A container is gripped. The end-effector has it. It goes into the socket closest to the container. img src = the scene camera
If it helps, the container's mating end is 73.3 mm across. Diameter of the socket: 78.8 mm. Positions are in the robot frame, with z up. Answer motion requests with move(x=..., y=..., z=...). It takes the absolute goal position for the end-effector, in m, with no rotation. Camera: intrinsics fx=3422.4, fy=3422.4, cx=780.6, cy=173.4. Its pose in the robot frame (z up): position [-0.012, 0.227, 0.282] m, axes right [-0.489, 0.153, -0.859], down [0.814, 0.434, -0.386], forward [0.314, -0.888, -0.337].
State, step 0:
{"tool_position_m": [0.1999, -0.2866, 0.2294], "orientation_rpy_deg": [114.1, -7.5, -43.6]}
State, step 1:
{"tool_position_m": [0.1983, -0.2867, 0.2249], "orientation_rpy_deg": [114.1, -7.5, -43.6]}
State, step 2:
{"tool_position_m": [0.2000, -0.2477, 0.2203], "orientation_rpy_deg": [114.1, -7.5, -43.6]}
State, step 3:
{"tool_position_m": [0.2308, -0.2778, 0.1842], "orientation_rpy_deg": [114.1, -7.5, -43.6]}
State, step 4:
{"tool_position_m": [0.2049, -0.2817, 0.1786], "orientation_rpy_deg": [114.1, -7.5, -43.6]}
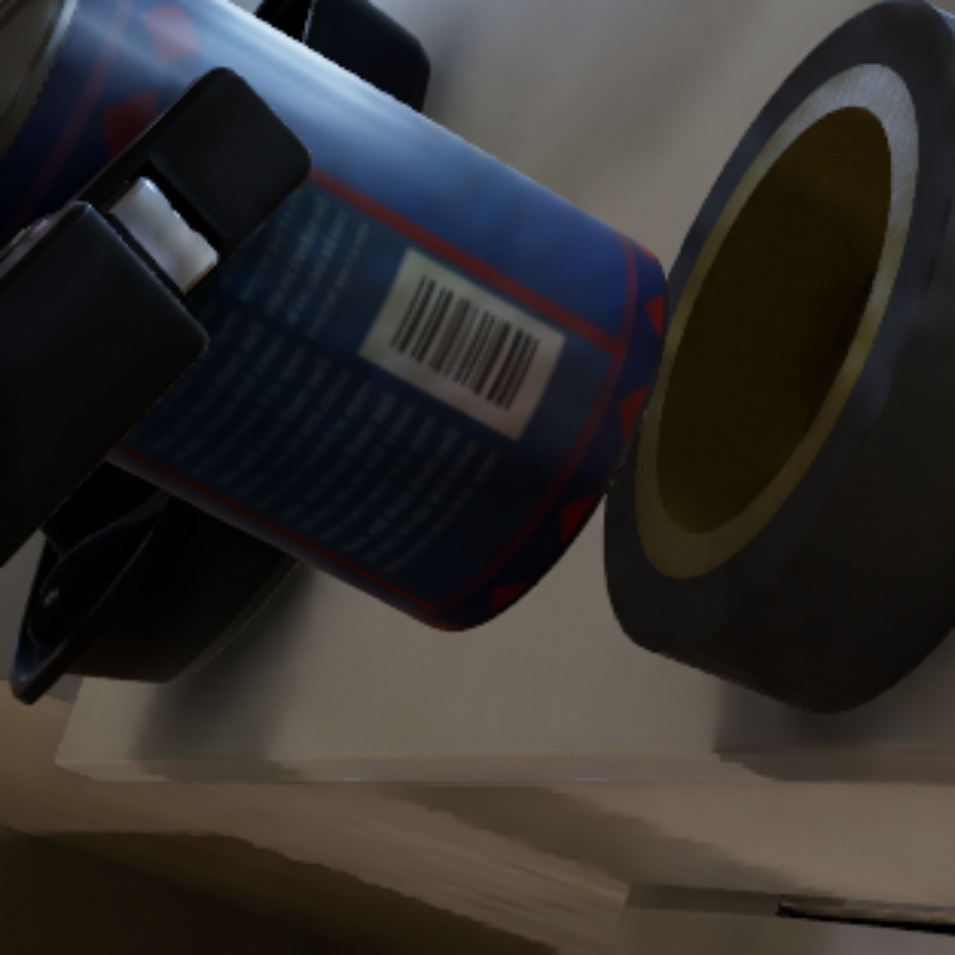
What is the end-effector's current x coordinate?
0.2049 m
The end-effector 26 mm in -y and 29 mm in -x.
move(x=0.1759, y=-0.3077, z=0.1786)
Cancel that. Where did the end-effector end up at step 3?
[0.2308, -0.2778, 0.1842]
